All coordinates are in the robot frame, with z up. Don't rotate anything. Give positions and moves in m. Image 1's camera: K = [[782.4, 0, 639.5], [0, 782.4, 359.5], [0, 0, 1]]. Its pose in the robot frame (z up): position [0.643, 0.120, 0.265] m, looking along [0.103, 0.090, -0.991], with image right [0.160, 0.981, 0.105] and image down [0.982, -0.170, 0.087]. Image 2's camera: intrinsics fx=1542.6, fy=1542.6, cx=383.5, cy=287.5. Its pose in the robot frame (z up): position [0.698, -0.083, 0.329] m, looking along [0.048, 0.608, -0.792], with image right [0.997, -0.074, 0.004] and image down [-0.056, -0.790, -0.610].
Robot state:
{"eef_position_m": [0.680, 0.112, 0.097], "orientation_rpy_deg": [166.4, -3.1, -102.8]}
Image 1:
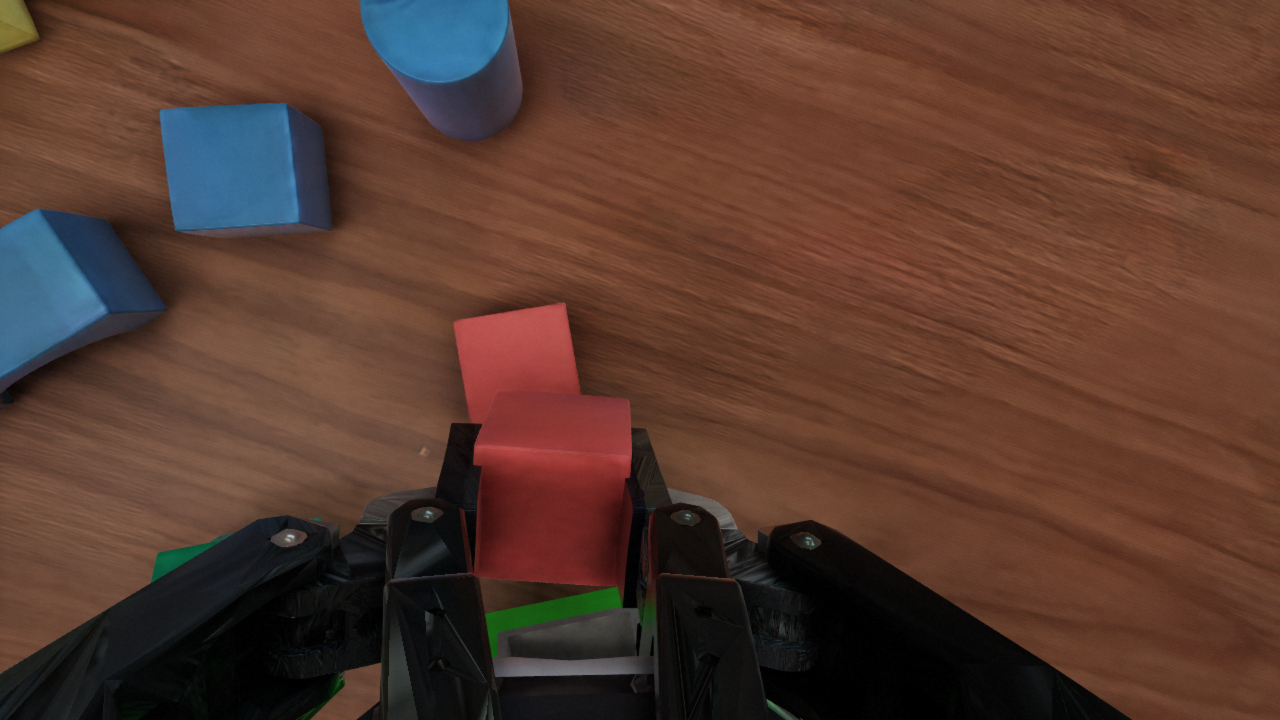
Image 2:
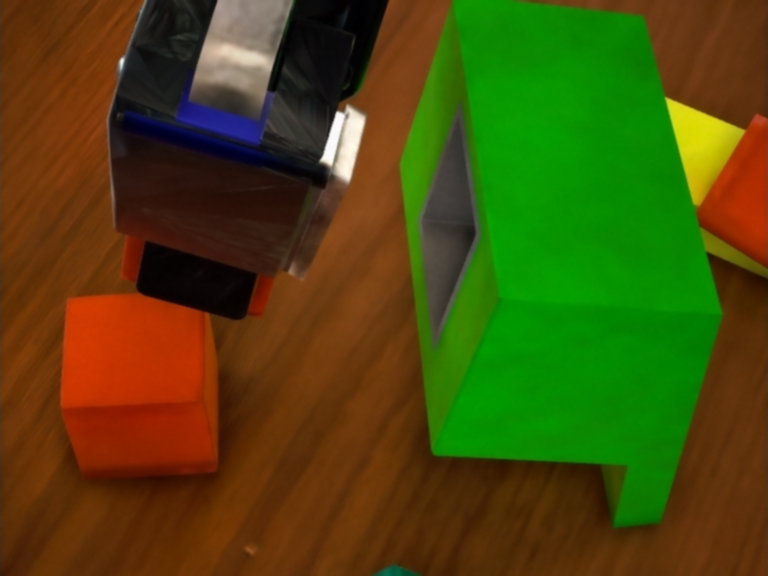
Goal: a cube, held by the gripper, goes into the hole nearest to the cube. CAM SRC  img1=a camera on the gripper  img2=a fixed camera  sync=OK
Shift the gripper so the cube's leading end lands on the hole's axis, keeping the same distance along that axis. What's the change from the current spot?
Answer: [0.000, 0.000, 0.002]
